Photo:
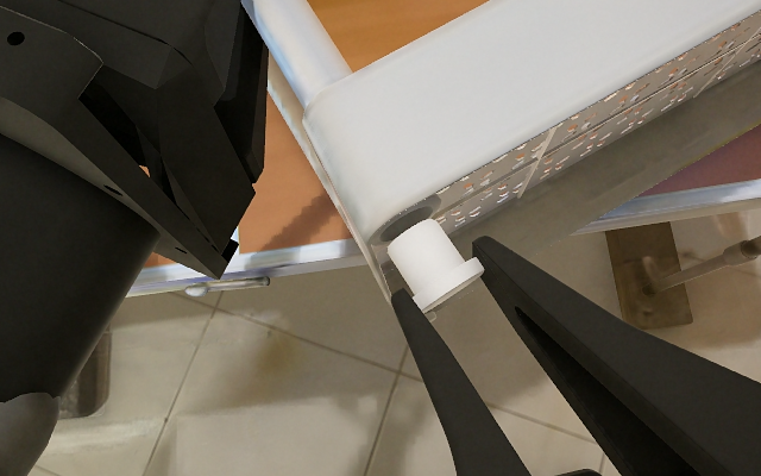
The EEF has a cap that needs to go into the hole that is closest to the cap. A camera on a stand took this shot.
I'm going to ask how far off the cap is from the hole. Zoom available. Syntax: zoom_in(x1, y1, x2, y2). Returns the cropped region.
zoom_in(330, 180, 470, 320)
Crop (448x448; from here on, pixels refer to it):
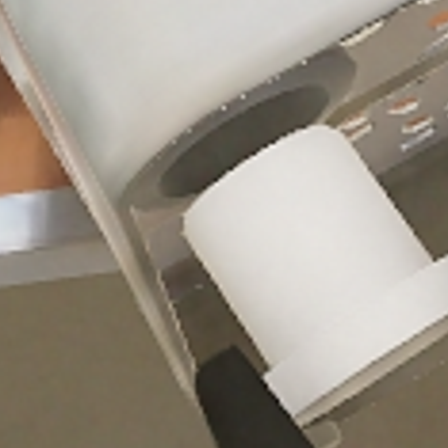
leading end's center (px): (255, 173)
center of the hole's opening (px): (244, 141)
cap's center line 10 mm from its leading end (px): (336, 293)
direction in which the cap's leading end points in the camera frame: [-0.54, -0.82, 0.21]
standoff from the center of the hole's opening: 2.6 mm
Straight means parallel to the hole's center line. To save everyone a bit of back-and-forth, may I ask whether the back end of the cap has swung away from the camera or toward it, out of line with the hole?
Away
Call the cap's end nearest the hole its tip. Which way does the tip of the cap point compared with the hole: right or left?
Left
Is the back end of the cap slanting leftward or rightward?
It slants rightward.
